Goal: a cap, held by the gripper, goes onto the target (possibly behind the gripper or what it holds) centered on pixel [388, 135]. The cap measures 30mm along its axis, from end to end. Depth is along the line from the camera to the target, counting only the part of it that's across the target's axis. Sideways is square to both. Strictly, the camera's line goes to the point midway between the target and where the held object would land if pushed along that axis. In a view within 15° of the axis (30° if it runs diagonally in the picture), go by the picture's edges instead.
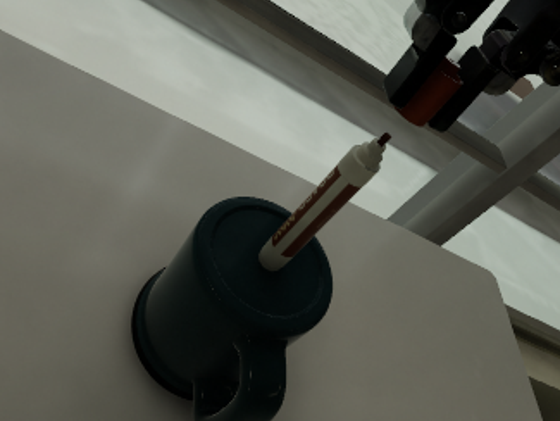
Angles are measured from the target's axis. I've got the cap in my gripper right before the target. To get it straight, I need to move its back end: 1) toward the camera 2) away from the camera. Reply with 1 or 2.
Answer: 1
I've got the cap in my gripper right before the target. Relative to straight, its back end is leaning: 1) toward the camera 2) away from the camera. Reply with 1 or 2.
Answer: 2
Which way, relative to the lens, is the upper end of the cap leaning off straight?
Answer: Away from the lens
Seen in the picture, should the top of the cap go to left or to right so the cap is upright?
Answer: right
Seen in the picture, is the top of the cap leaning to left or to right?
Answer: left
